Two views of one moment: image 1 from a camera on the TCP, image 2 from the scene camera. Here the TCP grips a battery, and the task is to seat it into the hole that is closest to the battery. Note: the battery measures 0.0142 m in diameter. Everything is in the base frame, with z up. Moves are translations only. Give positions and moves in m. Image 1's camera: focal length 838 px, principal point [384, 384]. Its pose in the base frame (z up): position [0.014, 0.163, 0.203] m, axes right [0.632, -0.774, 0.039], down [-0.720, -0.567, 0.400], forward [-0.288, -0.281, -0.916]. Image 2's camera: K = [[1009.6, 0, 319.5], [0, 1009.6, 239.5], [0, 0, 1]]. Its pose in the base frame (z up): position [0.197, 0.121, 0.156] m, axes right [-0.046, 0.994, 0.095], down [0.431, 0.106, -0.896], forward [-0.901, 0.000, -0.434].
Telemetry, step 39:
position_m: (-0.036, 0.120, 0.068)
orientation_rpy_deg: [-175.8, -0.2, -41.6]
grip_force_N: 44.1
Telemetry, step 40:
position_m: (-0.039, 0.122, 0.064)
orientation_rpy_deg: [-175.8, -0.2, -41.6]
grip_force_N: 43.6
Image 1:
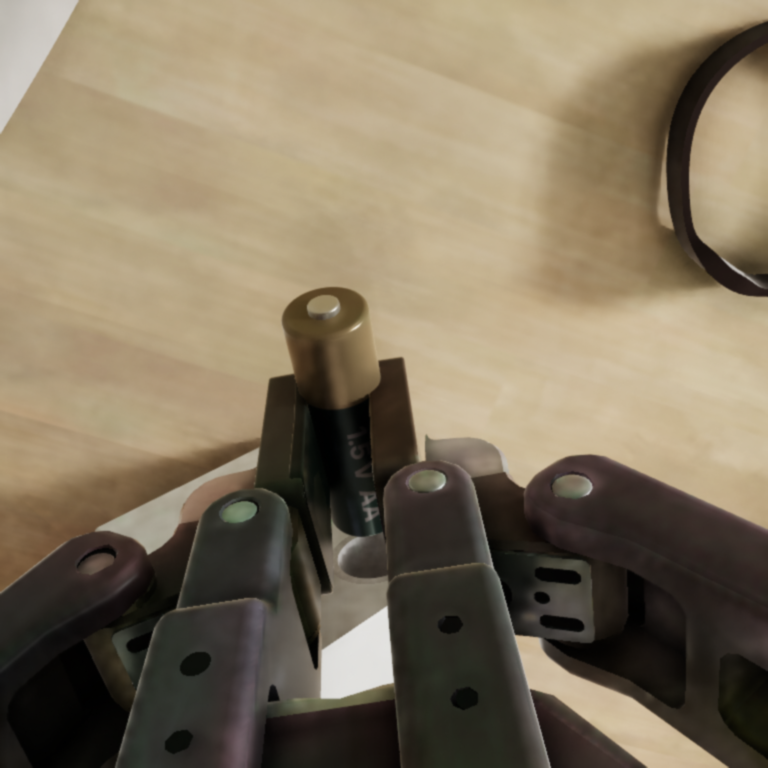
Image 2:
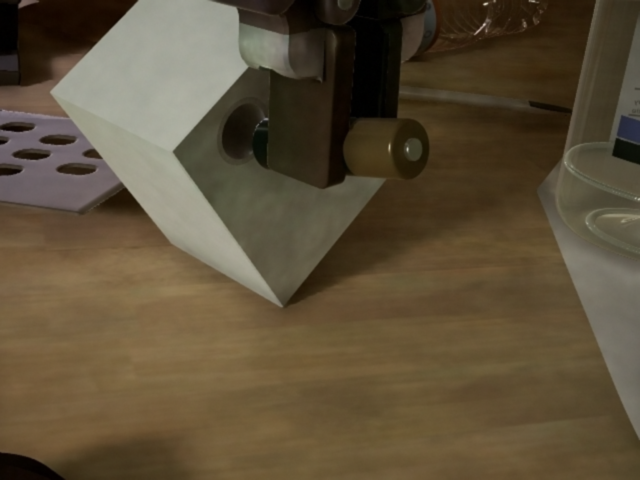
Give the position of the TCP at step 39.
(-0.036, 0.120, 0.068)

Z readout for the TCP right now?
0.064 m
